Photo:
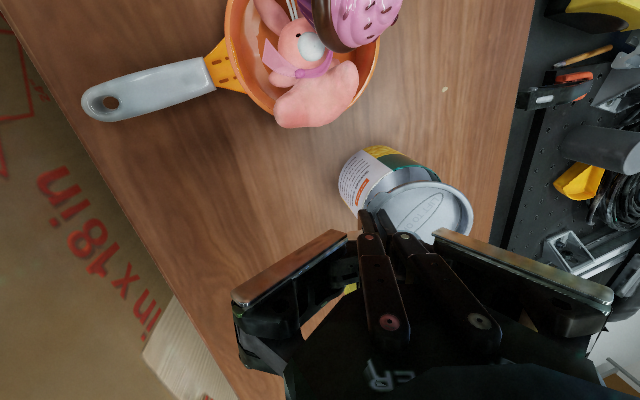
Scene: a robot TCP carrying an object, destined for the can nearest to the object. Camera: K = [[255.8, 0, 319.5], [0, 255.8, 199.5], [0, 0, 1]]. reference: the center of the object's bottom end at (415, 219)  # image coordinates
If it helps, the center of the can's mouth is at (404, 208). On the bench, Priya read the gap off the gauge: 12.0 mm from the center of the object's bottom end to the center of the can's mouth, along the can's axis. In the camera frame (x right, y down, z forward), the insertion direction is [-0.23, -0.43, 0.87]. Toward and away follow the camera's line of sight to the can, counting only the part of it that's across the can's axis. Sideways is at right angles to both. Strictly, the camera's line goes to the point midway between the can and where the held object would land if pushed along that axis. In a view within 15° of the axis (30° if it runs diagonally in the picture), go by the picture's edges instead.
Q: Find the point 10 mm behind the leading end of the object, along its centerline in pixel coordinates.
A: (418, 228)
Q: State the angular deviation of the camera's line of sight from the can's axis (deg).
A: 42
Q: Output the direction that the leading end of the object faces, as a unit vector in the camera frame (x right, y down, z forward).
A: [0.08, -0.50, 0.86]
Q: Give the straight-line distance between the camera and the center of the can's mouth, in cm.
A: 19.3 cm
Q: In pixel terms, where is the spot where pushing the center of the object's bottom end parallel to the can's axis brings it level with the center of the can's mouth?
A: (405, 211)
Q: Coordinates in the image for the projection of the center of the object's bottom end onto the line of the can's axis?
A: (413, 216)
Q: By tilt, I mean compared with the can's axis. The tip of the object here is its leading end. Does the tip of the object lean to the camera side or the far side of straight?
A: It leans to the far side, by 11°.
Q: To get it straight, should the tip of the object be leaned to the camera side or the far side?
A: Lean it 11° to the camera side.
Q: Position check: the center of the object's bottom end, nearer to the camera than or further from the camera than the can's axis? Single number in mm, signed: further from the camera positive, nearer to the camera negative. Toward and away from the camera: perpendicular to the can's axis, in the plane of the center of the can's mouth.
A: +3
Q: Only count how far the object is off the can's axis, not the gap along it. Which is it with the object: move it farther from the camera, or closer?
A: Move it closer to the camera, 3 mm.
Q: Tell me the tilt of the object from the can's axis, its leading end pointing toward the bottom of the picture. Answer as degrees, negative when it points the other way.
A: -15
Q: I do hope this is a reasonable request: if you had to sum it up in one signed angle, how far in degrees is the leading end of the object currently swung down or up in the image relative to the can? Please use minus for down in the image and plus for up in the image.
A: +15°
